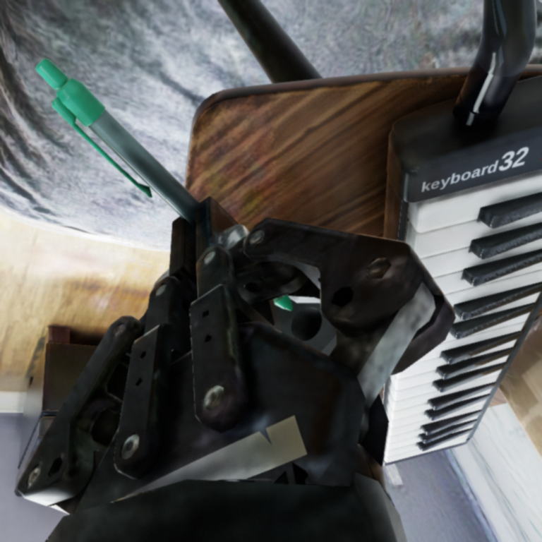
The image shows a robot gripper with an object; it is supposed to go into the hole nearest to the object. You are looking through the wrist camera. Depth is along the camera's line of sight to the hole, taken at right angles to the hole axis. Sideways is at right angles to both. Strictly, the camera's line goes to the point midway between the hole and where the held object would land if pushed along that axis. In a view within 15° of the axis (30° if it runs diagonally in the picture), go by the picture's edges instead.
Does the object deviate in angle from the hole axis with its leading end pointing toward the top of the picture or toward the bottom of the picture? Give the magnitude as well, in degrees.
9° down

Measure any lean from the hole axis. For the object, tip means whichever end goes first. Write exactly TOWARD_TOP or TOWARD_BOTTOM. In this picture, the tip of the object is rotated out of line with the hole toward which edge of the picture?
TOWARD_BOTTOM

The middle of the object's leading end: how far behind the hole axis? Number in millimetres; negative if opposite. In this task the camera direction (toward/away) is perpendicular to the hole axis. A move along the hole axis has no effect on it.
9.5

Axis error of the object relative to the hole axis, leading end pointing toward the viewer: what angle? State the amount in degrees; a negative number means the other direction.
10

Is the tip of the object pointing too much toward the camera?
Yes
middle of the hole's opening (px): [306, 323]
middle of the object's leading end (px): [291, 309]
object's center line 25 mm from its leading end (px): [260, 278]
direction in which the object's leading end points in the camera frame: [0.58, 0.59, 0.55]
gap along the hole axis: 3.2 mm
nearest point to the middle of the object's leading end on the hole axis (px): [302, 321]
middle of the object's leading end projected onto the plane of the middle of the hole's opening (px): [295, 311]
